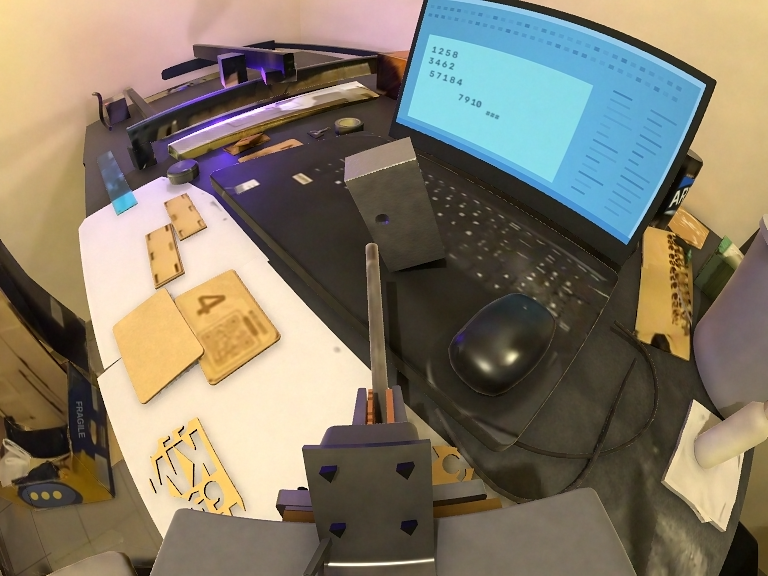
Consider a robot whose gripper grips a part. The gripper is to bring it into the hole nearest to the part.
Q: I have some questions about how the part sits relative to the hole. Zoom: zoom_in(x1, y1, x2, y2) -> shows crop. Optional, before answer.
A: zoom_in(300, 200, 400, 300)
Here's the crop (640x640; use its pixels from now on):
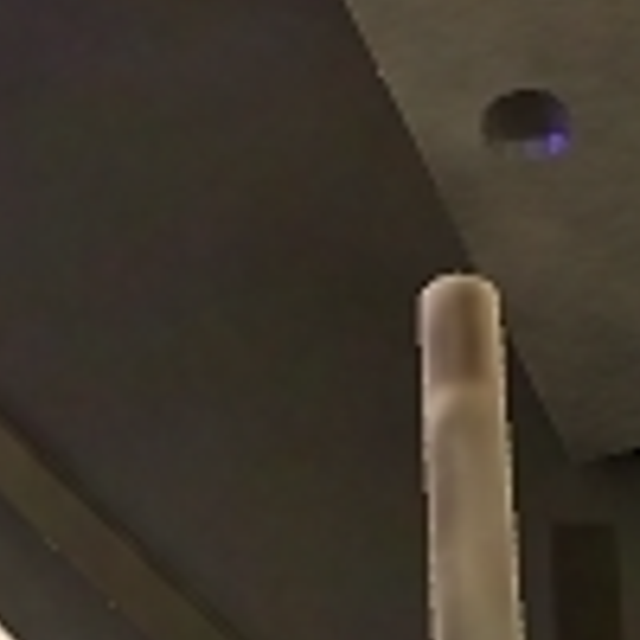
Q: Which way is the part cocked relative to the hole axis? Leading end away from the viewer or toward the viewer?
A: toward
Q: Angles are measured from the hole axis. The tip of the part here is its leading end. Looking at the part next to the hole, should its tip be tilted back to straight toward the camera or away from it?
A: Its tip should be tilted back away from the camera.
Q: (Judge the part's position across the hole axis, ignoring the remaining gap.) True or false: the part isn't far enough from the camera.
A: True
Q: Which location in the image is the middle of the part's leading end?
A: [458, 299]
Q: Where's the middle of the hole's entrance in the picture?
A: [525, 125]
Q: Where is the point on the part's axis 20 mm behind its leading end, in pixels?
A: [467, 456]
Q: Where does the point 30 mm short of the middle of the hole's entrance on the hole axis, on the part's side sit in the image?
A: [544, 305]
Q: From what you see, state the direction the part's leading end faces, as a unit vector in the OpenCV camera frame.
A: [-0.06, -0.83, 0.55]
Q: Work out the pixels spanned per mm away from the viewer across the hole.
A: 6.9
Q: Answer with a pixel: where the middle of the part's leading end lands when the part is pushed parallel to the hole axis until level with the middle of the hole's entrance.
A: [447, 113]
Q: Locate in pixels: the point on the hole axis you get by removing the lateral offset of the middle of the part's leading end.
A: [545, 311]
